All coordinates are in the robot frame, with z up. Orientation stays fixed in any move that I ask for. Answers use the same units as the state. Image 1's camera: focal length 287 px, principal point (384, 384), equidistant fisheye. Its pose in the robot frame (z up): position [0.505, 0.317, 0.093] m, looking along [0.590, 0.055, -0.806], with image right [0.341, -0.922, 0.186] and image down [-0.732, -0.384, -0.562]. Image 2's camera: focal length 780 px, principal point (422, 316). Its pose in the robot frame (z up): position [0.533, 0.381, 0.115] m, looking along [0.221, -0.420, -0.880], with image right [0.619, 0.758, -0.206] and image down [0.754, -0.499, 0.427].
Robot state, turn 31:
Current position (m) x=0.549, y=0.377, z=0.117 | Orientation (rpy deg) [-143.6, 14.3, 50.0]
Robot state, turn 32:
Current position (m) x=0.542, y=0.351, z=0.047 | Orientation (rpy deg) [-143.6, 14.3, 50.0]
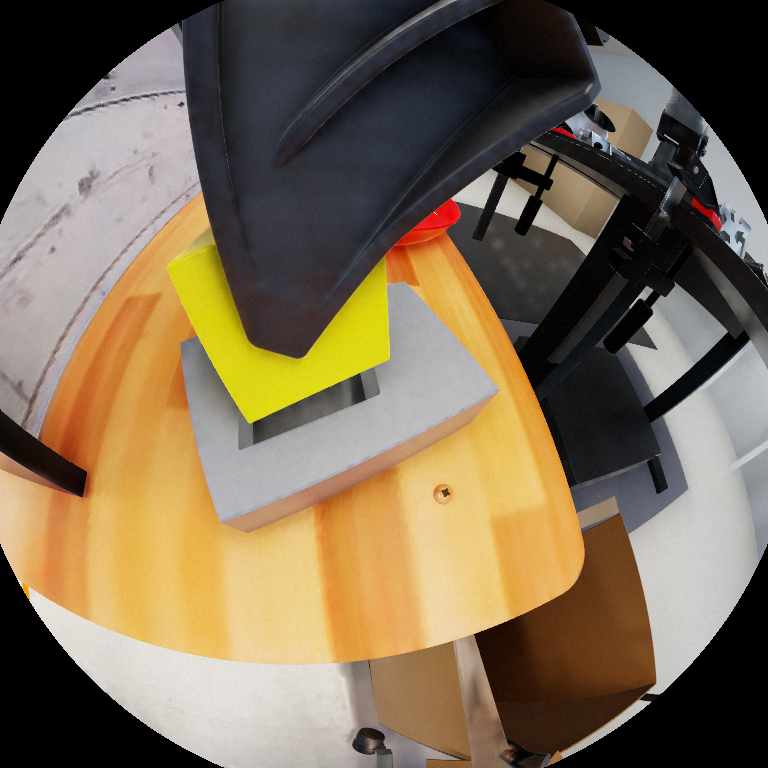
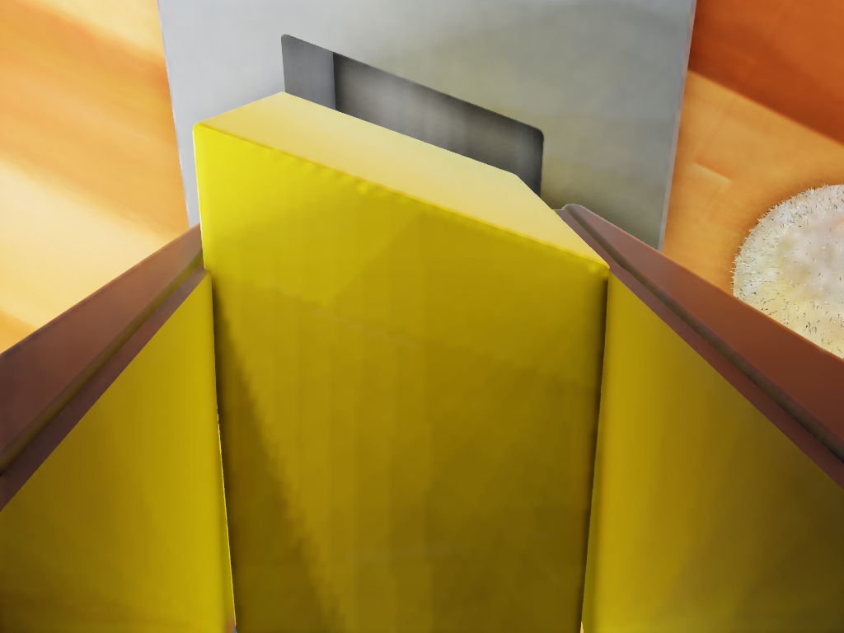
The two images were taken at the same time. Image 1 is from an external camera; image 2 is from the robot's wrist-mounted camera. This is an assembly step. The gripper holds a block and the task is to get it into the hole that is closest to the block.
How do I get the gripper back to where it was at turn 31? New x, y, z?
x=0.549, y=0.377, z=0.117
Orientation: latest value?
[-143.6, 14.3, 50.0]
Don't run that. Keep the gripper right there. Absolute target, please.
x=0.542, y=0.351, z=0.047
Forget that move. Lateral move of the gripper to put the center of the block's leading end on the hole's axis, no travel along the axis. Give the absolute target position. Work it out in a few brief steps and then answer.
Now at x=0.542, y=0.351, z=0.047
Move by x=-0.003, y=0.002, z=0.000
x: 0.542 - 0.003 = 0.539
y: 0.351 + 0.002 = 0.353
z: 0.047 + 0.000 = 0.047
Final answer: x=0.539, y=0.353, z=0.047
